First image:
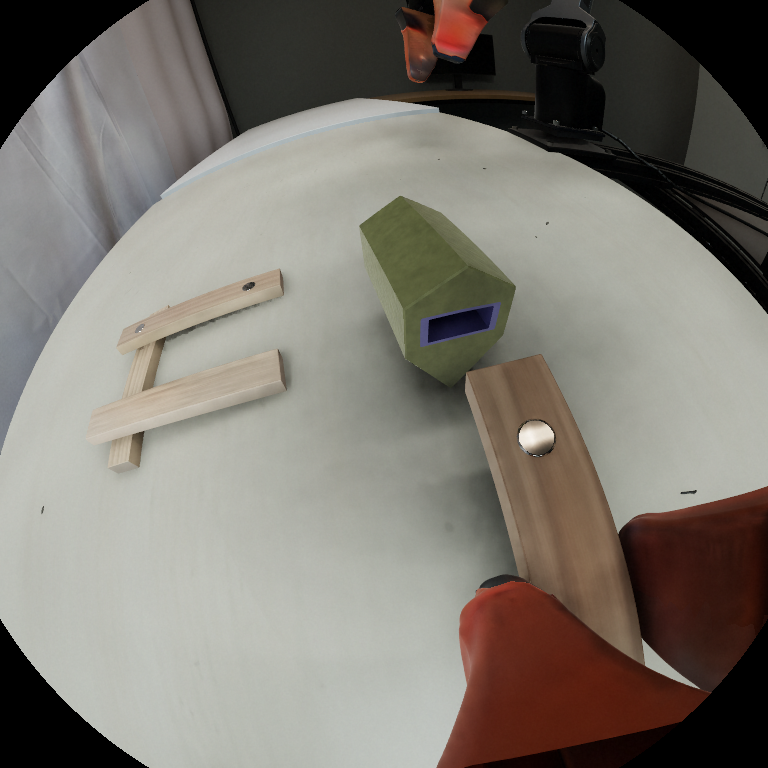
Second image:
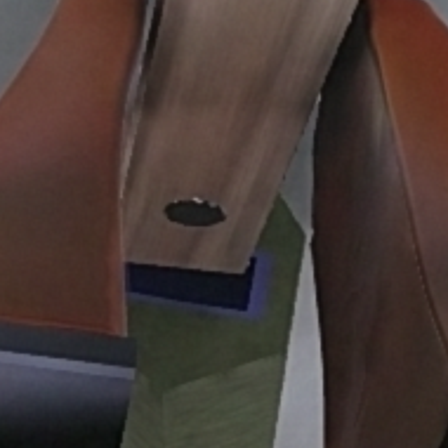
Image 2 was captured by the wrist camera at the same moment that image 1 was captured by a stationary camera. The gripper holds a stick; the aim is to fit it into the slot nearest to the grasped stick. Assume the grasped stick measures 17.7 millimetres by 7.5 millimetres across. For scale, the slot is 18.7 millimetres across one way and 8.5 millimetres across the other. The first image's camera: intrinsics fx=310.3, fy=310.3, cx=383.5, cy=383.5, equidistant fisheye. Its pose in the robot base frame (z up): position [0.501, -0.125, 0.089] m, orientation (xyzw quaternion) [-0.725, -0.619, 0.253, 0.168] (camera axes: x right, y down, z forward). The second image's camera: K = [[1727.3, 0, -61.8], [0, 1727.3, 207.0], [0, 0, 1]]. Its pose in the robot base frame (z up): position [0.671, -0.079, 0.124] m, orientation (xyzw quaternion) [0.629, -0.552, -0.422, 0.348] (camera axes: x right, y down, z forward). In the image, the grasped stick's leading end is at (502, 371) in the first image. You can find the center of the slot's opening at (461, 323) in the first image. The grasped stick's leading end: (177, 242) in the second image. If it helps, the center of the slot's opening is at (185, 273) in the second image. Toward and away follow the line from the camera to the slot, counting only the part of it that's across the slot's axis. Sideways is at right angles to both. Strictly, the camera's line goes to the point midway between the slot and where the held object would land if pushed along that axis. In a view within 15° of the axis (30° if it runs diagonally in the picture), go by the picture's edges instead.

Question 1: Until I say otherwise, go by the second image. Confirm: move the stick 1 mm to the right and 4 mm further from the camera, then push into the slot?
No. Swing the stick's rear end 7.1° to the left, pivoting on its leading end. Turn it 6.3° clockwise, as seen from its rear end. Then make that move, and guide it straight in.
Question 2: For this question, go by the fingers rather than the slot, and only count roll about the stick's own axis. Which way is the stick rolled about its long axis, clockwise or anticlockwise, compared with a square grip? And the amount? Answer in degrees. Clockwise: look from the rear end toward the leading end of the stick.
Anticlockwise, 1.1°
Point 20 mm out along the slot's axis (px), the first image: (496, 382)
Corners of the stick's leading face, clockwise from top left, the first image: (465, 370), (541, 352), (534, 372), (464, 390)
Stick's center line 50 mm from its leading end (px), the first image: (581, 607)
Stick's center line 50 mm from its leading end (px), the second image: (235, 54)
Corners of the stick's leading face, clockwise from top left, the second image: (111, 209), (247, 224), (244, 276), (106, 261)
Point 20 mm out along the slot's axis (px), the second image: (185, 214)
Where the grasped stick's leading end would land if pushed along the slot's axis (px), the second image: (178, 300)
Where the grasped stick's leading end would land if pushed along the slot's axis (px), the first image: (463, 311)
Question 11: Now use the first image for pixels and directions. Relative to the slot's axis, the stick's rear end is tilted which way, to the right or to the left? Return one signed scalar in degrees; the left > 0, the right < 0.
+6.4
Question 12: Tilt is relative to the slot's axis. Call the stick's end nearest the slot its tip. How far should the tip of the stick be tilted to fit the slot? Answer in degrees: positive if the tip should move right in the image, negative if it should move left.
-6.4°
